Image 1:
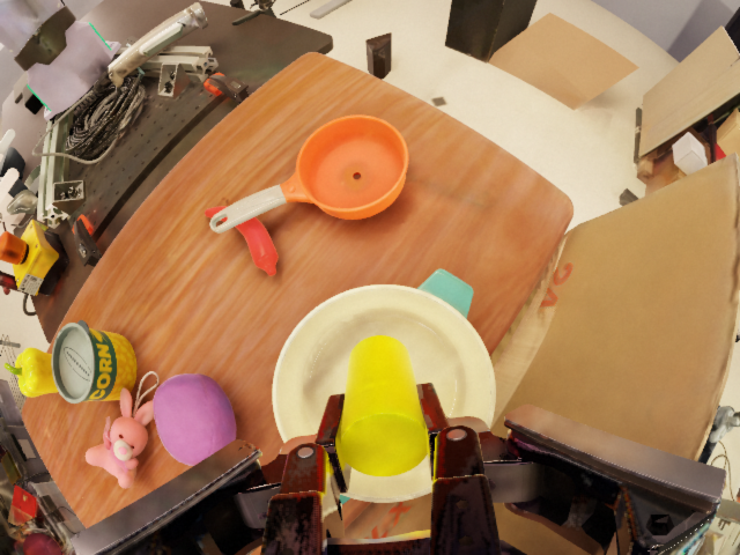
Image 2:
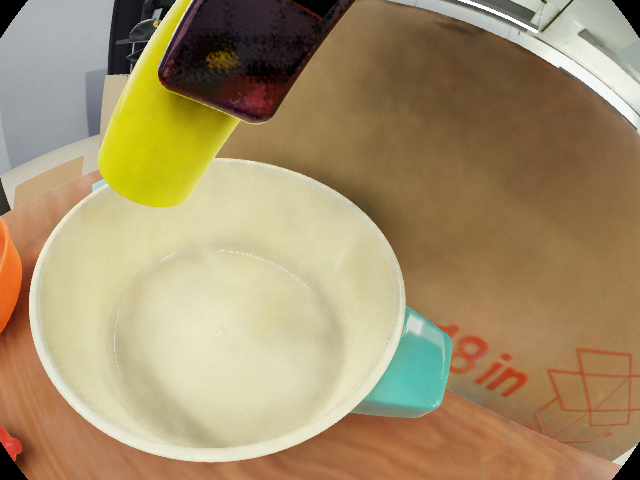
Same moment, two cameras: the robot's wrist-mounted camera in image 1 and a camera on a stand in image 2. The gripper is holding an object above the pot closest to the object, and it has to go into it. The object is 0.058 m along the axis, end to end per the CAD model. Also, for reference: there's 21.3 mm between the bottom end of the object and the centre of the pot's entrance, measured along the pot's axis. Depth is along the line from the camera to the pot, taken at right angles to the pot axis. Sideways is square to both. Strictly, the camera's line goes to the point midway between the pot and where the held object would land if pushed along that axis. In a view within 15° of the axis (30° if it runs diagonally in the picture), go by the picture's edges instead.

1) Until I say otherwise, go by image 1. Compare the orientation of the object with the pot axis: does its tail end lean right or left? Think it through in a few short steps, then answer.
Leading end at x=379, y=363
50 mm back along its center line: x=383, y=432
If it were straight, that would be at x=378, y=362
The difference has a component of 4.6 px right
At about 3.03 px/mm, that's 4.6 / 3.03 = 1.5 mm
Its tail end leans asin(1.5 / 50) = 2° that way, so its leading end points left
Answer: right

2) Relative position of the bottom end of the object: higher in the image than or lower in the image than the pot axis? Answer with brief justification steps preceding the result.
Leading end at x=379, y=363, pot at x=384, y=397
Gap along the axis ≈ 21.3 mm
Pushed straight in, it lands at x=379, y=363
Its miss has a component of 33.8 px up in the image
Scale that way ≈ 1.84 px/mm
Offset = 33.8 / 1.84 = 18.4 mm
Answer: higher

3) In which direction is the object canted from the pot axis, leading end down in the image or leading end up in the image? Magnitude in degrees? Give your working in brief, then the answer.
Leading end at x=379, y=363
50 mm back along its center line: x=383, y=432
If it were straight, that would be at x=378, y=362
The difference has a component of 71.7 px down in the image
At about 2.95 px/mm, that's 71.7 / 2.95 = 24.3 mm
Its tail end leans asin(24.3 / 50) = 29° that way, so its leading end points up in the image
Answer: 29° up
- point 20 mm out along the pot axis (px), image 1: x=384, y=401
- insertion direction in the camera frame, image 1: [0.04, 0.26, 0.96]
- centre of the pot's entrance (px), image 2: x=211, y=234
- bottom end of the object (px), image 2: x=146, y=169
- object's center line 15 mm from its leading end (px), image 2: x=169, y=123
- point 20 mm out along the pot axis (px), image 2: x=211, y=175
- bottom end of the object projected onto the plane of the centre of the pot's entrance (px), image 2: x=156, y=232
